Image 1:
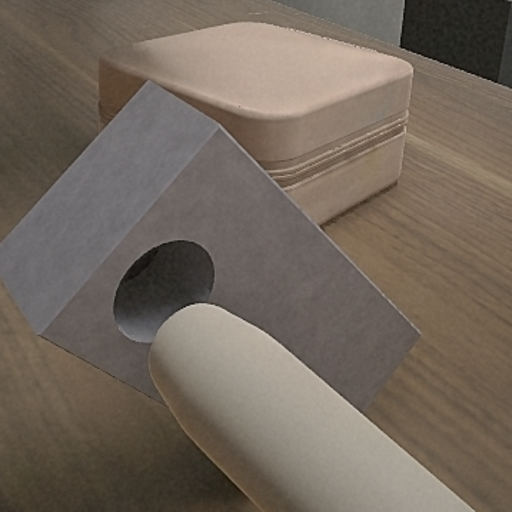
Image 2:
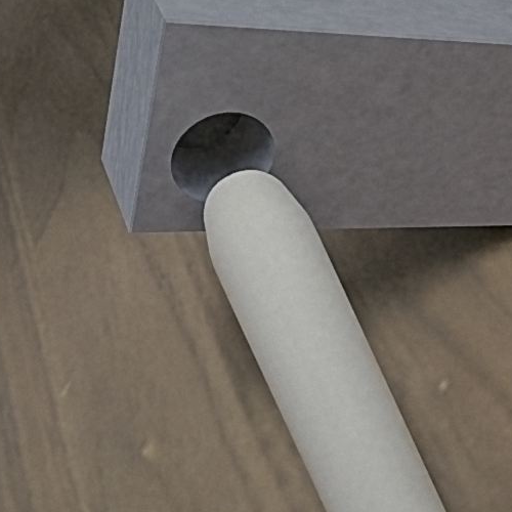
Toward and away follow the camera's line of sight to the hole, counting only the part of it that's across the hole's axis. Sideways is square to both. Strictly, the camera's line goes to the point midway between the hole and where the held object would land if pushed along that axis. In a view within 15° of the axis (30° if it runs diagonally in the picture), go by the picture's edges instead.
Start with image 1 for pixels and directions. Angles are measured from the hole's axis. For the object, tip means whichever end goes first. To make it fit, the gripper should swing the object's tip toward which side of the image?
Right
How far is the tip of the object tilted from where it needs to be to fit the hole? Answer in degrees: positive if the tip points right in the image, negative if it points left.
-3°
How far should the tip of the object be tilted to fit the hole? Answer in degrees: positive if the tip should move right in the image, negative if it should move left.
+3°
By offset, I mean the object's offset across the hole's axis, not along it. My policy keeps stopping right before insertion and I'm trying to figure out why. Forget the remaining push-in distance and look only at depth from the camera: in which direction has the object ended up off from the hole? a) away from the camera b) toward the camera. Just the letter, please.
a
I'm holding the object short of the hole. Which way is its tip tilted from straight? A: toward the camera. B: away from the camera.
B
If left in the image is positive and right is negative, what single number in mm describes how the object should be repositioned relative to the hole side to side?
-3 mm
